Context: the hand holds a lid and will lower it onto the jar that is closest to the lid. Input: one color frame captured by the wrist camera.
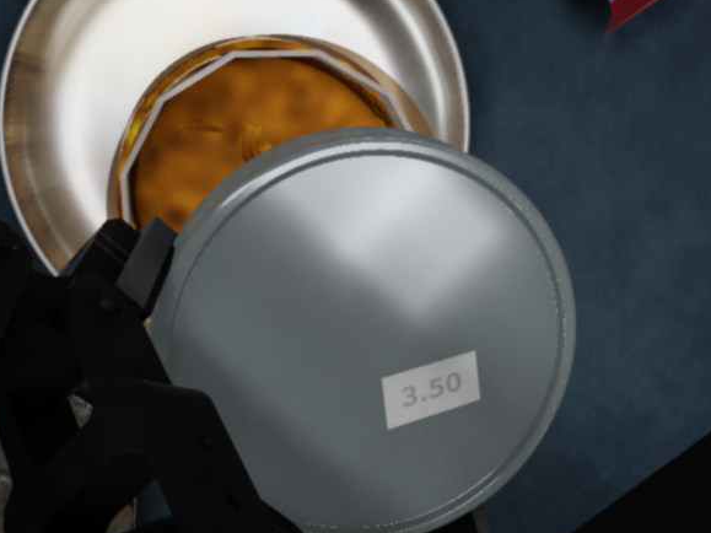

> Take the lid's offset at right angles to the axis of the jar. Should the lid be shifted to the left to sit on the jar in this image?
Yes
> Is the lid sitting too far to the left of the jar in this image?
No
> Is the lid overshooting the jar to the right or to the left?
right
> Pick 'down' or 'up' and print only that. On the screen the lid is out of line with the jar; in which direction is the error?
down
